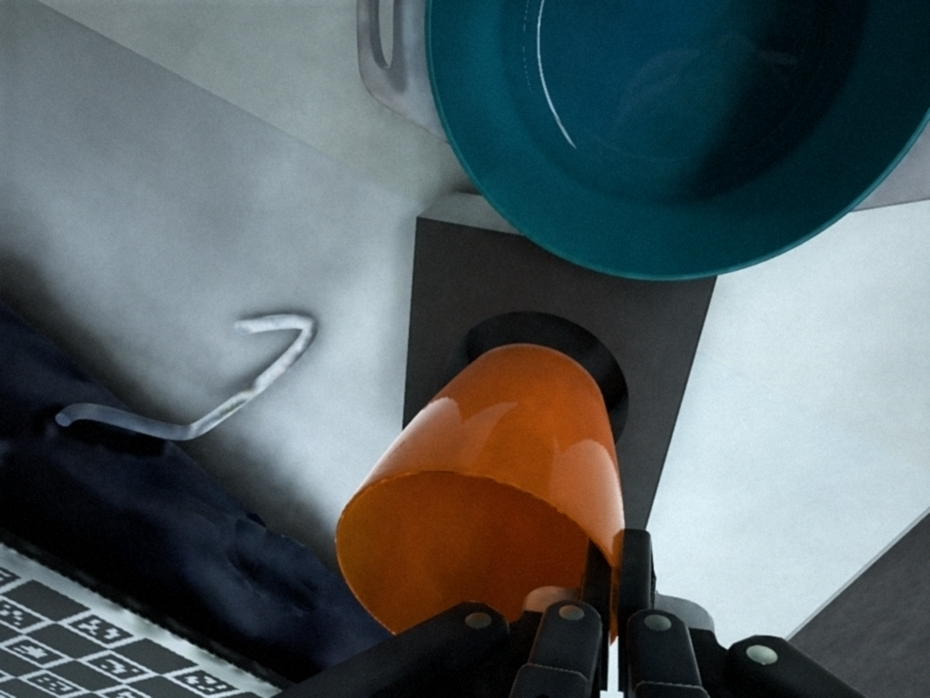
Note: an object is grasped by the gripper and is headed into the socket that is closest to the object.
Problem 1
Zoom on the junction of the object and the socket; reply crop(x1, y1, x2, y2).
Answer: crop(330, 190, 810, 670)
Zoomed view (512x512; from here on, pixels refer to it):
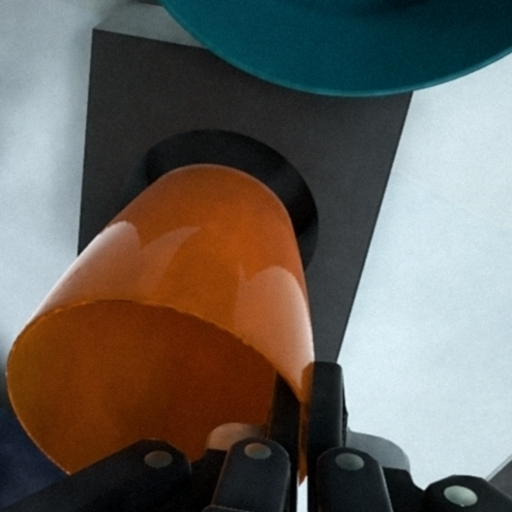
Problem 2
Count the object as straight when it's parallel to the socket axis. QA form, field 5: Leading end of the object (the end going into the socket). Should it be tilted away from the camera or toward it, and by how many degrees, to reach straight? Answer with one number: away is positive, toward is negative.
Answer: 7°
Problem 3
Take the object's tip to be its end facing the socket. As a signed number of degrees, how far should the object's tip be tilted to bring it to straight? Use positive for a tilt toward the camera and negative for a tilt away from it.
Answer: -7°
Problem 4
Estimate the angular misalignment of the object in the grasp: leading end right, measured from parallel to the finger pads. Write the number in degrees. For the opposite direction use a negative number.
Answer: 3
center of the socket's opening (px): [215, 222]
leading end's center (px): [214, 229]
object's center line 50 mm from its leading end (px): [179, 336]
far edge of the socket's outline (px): [187, 298]
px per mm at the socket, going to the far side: 2.6
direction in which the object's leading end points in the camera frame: [0.27, -0.52, 0.81]
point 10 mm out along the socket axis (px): [210, 237]
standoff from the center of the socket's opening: 4.1 mm
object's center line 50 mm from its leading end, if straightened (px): [181, 319]
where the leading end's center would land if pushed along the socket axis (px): [217, 223]
